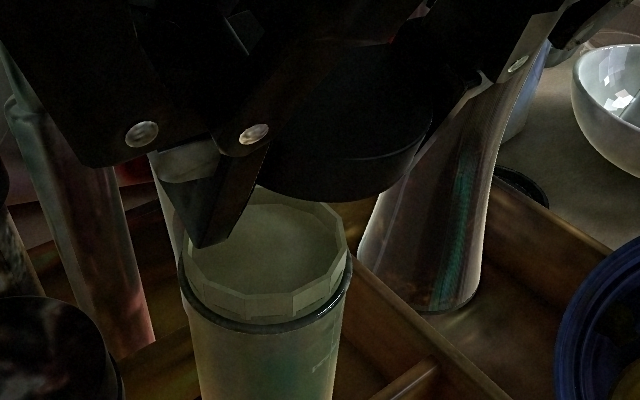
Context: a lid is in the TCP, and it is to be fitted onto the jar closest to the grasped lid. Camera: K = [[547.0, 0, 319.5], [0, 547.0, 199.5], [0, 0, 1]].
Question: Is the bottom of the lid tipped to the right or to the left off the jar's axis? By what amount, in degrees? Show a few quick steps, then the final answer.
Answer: Bottom at (308, 116)
10 mm back along its center line: (319, 80)
If it were straight, that would be at (310, 76)
The difference has a component of 9.2 px to the right
At about 4.76 px/mm, that's 9.2 / 4.76 = 1.9 mm
Its tail end leans asin(1.9 / 10) = 11° that way, so its bottom points to the left
=> 11° left

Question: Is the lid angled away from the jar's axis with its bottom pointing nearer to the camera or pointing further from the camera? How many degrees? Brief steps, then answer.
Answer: If it were straight, the lid would be seen about 58° from end-on
It's seen about 51° from end-on
Its tail end leans 58 - 51 = 7° nearer to the camera, so its bottom points further from the camera
=> 7° further

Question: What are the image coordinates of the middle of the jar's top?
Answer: (265, 235)

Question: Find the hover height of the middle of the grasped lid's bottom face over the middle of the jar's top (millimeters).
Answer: 37.9

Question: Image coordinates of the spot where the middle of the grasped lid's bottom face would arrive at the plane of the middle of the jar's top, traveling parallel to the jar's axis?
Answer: (302, 237)
